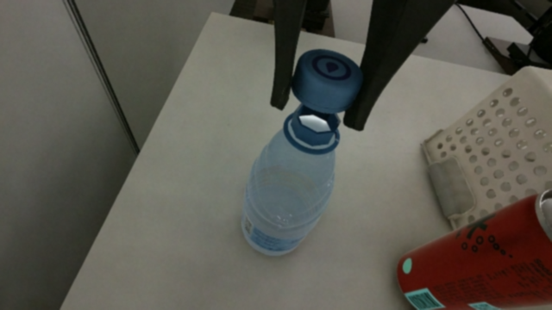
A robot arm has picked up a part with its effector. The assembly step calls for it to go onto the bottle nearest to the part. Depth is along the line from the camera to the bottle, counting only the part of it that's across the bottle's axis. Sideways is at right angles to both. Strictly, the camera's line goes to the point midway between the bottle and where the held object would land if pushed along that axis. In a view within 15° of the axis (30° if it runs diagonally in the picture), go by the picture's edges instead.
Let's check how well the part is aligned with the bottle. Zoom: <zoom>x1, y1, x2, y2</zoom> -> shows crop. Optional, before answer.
<zoom>250, 20, 380, 150</zoom>
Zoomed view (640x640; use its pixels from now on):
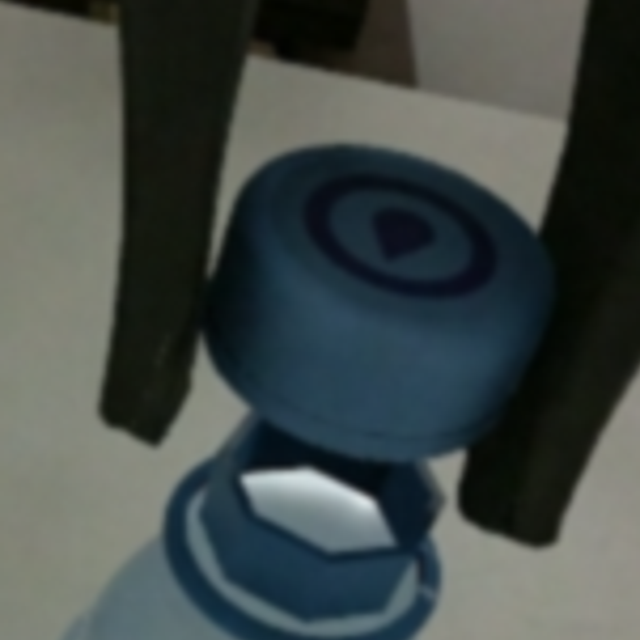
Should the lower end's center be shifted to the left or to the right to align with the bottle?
Right
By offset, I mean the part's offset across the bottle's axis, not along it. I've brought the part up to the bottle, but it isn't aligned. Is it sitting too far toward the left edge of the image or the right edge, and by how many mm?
The left edge, 3.0 mm
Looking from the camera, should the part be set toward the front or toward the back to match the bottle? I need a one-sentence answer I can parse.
It should be set toward the front.
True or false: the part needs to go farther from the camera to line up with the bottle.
False
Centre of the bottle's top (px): (333, 475)
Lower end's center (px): (354, 349)
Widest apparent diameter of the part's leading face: 318 px
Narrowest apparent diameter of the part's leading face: 193 px
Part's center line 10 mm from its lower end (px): (388, 264)
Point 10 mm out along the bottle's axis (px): (363, 405)
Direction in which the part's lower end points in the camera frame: [-0.17, 0.58, 0.79]
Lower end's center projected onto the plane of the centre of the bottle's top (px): (310, 458)
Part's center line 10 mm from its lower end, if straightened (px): (388, 264)
